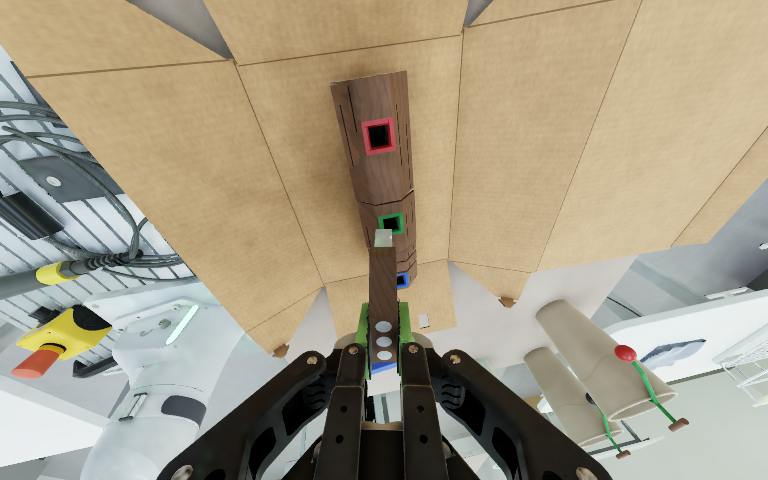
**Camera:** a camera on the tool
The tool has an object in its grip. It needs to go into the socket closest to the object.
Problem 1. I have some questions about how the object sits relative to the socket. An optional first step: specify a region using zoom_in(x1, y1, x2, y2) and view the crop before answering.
zoom_in(340, 190, 440, 290)
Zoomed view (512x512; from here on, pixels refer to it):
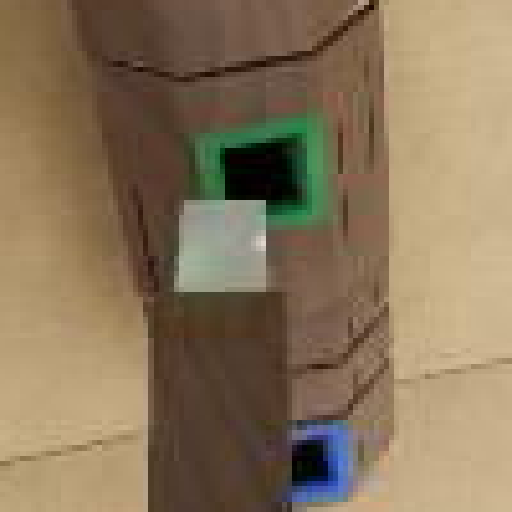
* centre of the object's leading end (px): (224, 225)
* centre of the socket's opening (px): (263, 179)
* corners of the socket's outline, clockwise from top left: (216, 151), (301, 135), (308, 206), (227, 222)
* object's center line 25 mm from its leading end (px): (222, 312)
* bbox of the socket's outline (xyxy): [216, 135, 308, 222]
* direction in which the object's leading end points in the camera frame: [0.01, -0.49, 0.87]
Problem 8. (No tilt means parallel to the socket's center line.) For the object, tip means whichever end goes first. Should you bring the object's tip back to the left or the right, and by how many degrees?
The left, 8°
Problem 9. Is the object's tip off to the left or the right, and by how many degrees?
The right, 8°
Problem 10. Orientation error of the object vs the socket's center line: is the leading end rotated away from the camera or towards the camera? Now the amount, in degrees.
9° away
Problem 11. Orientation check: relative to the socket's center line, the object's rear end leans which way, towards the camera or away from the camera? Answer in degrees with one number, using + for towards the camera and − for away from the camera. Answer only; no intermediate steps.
9
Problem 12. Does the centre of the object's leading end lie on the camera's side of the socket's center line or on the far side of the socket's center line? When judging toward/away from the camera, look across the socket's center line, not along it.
camera's side
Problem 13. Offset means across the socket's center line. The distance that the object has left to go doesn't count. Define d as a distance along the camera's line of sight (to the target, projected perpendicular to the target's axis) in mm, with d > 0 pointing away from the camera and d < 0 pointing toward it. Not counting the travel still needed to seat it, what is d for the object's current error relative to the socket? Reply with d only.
-4.8
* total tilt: 12°
